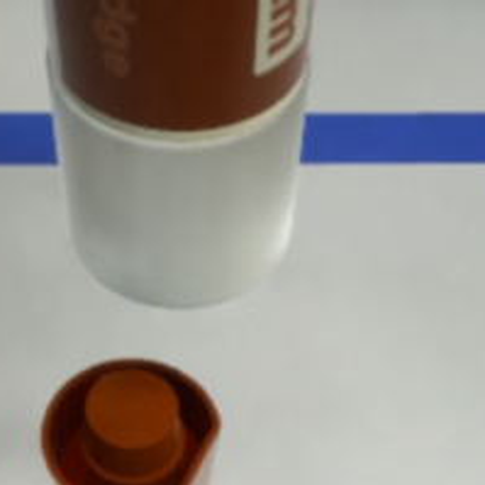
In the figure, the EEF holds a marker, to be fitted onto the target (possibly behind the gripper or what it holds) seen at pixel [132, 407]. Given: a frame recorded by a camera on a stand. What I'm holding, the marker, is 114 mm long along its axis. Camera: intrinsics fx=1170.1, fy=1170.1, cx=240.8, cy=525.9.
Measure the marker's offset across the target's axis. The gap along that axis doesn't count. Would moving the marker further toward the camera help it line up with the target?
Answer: Yes
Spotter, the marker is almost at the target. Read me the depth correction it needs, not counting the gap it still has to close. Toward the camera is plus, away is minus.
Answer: +1.4 mm
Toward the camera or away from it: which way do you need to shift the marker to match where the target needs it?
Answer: Toward
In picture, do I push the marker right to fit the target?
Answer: No
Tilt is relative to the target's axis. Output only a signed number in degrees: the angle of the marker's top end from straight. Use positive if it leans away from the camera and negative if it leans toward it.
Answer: 3
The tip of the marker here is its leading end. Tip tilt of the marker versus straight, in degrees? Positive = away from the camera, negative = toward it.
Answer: -3°
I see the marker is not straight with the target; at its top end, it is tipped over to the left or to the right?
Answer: It is tipped to the left.
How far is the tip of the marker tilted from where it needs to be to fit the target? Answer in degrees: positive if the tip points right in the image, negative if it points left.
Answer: +2°
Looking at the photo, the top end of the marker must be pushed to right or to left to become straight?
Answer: right
